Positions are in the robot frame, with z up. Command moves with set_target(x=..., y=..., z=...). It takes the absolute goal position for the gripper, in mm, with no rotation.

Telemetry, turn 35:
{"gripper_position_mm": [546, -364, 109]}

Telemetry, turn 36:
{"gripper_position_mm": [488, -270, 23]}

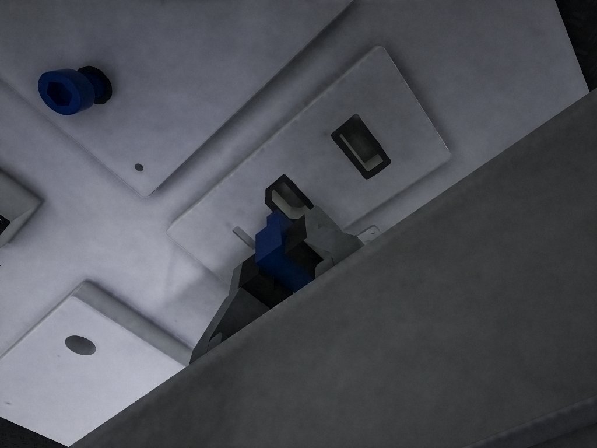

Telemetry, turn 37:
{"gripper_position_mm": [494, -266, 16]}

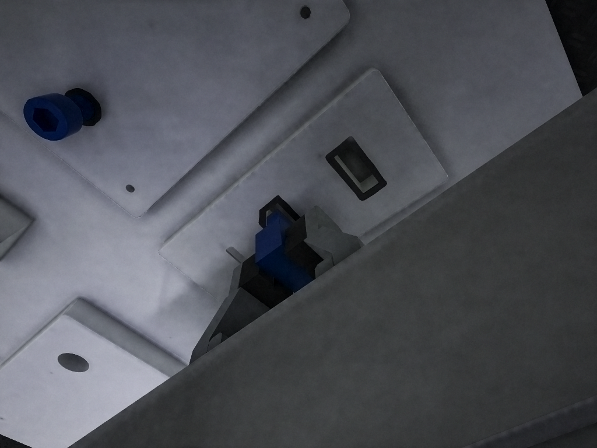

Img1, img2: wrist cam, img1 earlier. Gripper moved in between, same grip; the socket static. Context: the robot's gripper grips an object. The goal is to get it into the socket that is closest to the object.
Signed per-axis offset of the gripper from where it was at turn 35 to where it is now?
[-52, 98, -93]
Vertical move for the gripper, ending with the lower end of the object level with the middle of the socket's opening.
set_target(x=494, y=-266, z=14)
